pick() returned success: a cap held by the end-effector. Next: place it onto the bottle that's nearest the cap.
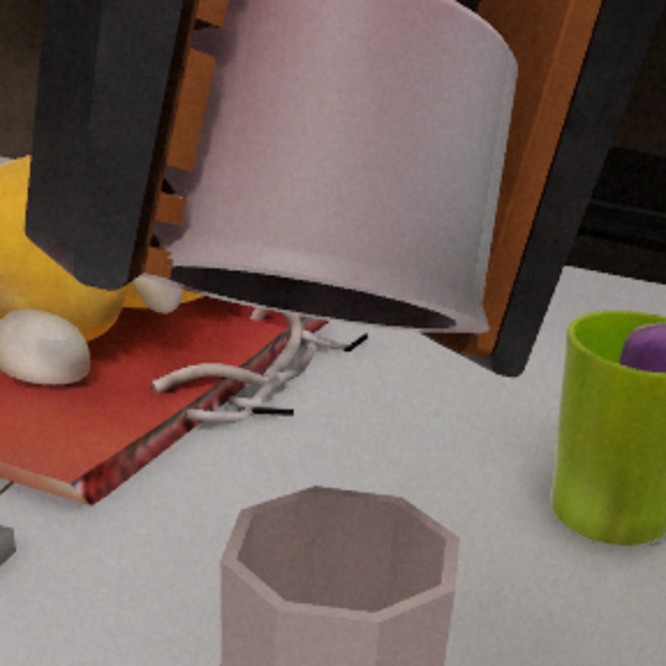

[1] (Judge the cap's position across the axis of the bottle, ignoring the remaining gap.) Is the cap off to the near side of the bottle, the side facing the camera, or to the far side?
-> far
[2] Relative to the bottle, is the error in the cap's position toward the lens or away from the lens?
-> Away from the lens
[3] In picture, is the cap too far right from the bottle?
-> No
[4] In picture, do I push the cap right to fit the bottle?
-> Yes
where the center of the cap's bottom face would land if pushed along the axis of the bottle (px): (299, 539)
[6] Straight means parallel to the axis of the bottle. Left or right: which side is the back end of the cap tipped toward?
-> Right
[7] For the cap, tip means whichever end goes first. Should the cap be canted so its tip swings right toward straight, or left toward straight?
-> Right
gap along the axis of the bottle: 25.0 mm
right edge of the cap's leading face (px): (487, 331)
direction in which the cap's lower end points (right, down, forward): [-0.16, 0.98, 0.13]
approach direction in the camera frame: [-0.12, 0.80, 0.58]
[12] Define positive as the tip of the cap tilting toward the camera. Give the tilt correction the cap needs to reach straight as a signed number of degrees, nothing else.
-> -28
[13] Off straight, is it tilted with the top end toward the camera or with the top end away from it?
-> Top away
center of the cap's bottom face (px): (310, 300)
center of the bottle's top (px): (344, 548)
